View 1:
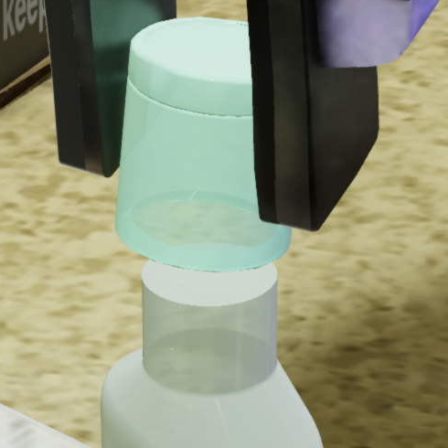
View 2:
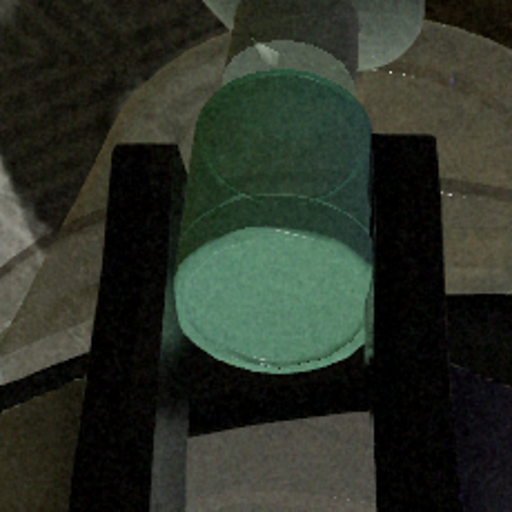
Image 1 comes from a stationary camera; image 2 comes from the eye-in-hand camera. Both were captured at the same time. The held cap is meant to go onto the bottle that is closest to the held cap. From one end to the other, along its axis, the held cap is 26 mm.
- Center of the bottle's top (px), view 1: (209, 273)
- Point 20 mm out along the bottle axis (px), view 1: (208, 132)
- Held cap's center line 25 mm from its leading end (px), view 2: (277, 301)
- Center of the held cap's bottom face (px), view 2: (283, 137)
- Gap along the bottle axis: 6.4 mm
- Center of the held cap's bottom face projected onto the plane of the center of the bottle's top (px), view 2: (288, 101)
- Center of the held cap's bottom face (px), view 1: (202, 235)
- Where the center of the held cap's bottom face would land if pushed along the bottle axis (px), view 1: (202, 279)

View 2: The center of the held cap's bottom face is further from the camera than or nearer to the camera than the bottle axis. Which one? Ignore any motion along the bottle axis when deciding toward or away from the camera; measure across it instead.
Further

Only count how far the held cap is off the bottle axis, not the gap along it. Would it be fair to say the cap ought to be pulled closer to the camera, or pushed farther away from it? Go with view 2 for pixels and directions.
pulled

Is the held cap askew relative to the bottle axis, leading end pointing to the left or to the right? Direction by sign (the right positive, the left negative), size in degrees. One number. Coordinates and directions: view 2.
-3

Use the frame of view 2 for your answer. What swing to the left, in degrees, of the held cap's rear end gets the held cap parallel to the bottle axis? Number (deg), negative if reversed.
+3
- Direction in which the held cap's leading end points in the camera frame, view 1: [-0.08, 0.92, 0.38]

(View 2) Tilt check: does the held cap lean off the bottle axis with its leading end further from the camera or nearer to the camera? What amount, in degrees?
Further, 5 degrees

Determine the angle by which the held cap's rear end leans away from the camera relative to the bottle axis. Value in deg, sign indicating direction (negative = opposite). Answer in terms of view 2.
-5
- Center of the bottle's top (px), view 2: (288, 91)

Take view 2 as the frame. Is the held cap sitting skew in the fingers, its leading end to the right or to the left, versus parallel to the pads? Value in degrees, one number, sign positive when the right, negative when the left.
0
